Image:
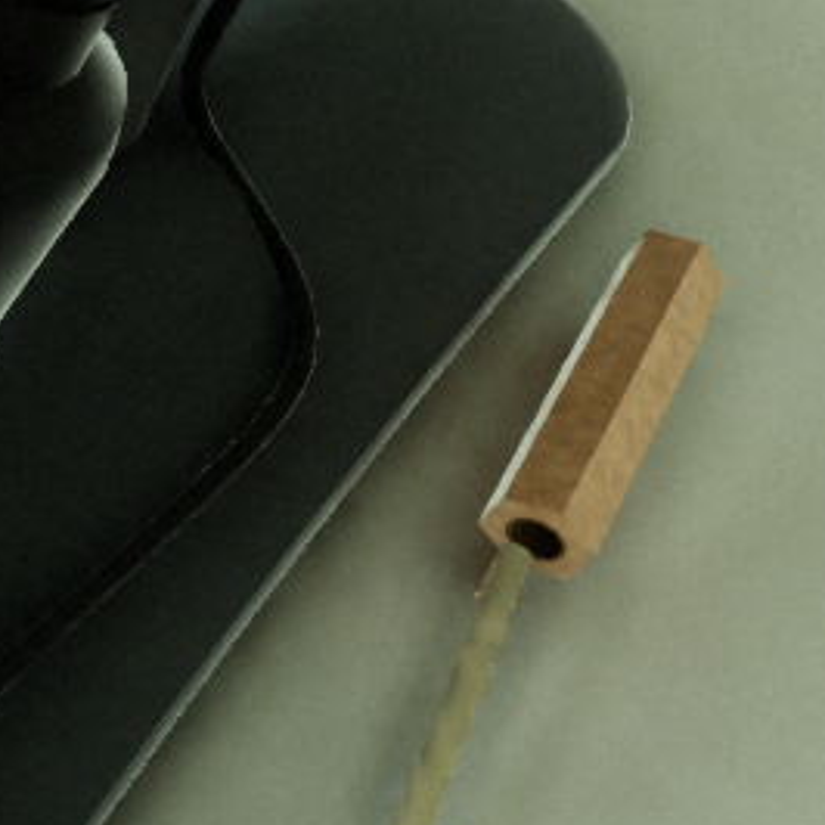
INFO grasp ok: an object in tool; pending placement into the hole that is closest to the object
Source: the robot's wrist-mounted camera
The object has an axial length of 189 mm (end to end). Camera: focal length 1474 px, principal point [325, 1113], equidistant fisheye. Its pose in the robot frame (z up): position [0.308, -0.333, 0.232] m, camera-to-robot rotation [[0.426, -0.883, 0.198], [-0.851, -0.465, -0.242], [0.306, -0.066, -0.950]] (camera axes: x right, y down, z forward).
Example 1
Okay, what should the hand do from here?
Swing the object's back end 5° left and 5° to the near side, pivoting on its leading end. Shift the object 1.5 mm right. Then push it straight in.
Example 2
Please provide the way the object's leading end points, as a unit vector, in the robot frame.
[0.99, 0.11, 0.06]
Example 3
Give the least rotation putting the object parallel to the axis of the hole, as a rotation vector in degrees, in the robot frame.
[0, 3, -6]
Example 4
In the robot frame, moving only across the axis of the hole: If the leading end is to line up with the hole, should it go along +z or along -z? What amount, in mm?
+z, 1.0 mm
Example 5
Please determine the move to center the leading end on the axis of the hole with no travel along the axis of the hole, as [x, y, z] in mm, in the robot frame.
[0.0, -1.3, 1.0]
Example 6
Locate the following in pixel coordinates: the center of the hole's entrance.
[535, 539]
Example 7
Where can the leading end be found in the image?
[516, 551]
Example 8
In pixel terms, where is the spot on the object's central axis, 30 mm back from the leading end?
[444, 741]
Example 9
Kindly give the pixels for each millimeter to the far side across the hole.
4.1
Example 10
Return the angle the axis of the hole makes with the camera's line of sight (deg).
55°
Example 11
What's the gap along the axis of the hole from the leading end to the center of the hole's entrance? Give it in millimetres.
2.7 mm
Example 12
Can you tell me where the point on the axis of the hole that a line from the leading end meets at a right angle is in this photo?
[528, 554]
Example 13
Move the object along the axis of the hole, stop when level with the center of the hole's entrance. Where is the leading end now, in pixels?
[524, 537]
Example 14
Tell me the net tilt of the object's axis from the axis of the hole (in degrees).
7°
